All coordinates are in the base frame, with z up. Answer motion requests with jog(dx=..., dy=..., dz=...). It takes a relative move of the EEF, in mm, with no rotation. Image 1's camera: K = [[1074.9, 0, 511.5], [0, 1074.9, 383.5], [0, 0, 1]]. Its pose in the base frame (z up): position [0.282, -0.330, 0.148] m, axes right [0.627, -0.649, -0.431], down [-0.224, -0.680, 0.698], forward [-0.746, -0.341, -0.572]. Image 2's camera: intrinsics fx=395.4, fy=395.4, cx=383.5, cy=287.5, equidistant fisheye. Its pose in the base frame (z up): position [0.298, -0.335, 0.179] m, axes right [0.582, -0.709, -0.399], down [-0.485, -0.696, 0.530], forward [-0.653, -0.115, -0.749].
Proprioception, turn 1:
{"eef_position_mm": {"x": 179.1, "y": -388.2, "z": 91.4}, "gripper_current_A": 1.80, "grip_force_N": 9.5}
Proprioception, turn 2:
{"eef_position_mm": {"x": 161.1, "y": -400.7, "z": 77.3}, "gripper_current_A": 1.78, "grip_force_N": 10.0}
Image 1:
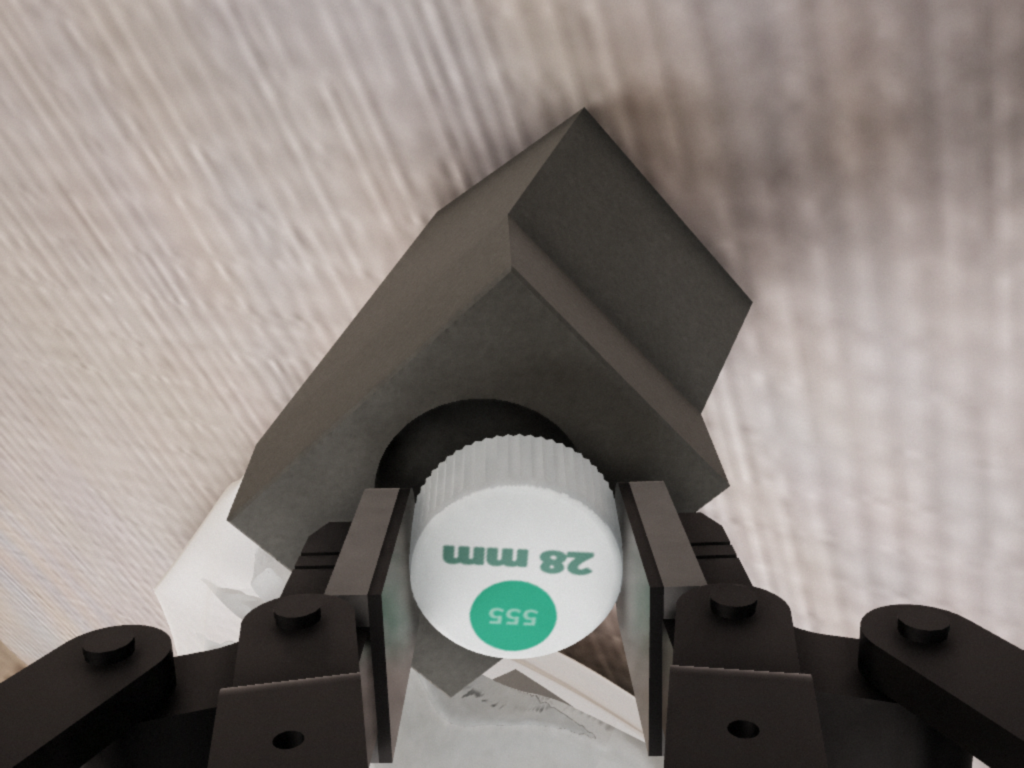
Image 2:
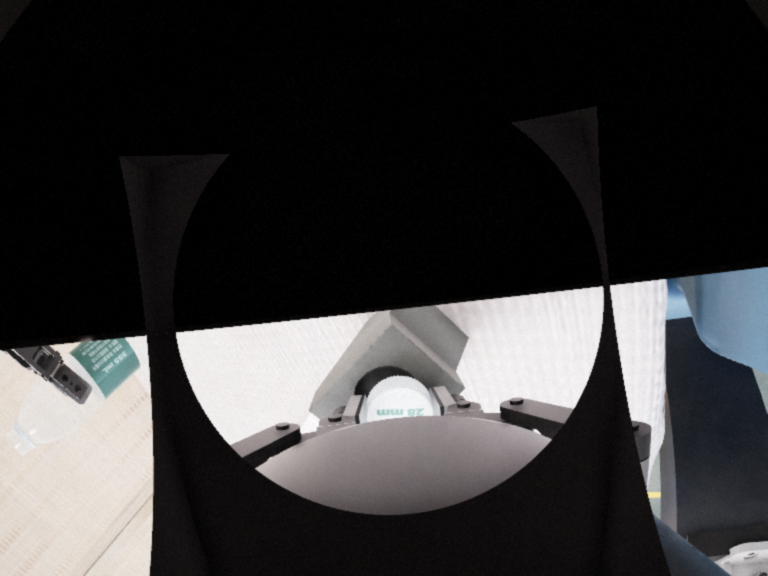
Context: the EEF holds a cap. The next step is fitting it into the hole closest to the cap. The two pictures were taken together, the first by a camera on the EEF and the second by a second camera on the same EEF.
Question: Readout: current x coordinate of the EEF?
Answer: 161.1 mm
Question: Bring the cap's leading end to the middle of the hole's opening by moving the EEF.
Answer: jog(dx=-4.2, dy=5.4, dz=-2.1)
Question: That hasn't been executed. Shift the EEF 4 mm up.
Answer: jog(dx=0.0, dy=0.0, dz=4.0)
